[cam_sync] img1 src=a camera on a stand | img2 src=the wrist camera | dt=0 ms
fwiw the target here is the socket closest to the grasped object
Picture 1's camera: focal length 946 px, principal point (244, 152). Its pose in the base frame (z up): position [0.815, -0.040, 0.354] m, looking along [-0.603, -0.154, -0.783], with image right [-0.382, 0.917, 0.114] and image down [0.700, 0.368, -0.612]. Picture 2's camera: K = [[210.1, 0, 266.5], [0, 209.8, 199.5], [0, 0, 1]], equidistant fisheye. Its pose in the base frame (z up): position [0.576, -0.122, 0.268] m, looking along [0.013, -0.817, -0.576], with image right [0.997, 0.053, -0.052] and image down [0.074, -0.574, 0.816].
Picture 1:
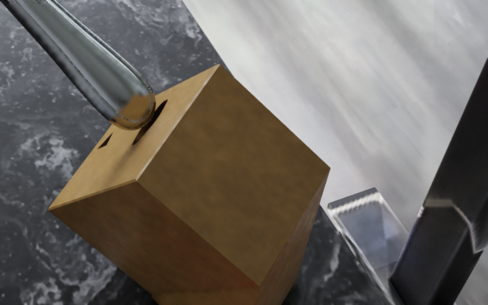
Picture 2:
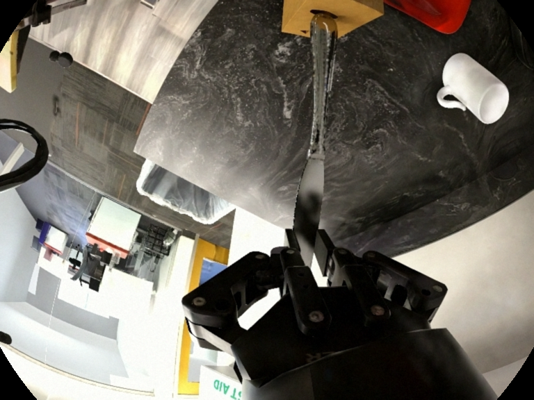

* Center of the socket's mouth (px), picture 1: (150, 122)
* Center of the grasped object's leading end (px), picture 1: (148, 121)
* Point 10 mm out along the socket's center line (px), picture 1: (129, 104)
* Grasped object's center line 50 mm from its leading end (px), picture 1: (50, 23)
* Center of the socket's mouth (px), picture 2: (324, 14)
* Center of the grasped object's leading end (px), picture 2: (324, 14)
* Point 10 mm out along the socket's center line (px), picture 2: (323, 24)
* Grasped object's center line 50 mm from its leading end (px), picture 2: (323, 68)
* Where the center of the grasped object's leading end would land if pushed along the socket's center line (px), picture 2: (324, 14)
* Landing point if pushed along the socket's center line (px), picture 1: (150, 122)

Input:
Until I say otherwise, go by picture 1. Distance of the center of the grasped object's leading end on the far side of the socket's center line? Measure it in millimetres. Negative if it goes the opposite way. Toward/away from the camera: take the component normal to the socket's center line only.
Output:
0

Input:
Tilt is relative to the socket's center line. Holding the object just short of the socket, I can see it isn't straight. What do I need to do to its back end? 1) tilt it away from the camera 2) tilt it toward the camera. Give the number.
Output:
1

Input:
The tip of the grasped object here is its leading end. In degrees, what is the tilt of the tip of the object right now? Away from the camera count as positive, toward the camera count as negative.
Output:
+4°

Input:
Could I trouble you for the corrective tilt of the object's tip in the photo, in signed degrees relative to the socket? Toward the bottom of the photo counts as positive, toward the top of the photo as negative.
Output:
-3°

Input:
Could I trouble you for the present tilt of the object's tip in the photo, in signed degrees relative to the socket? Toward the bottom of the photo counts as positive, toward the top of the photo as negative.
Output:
+3°
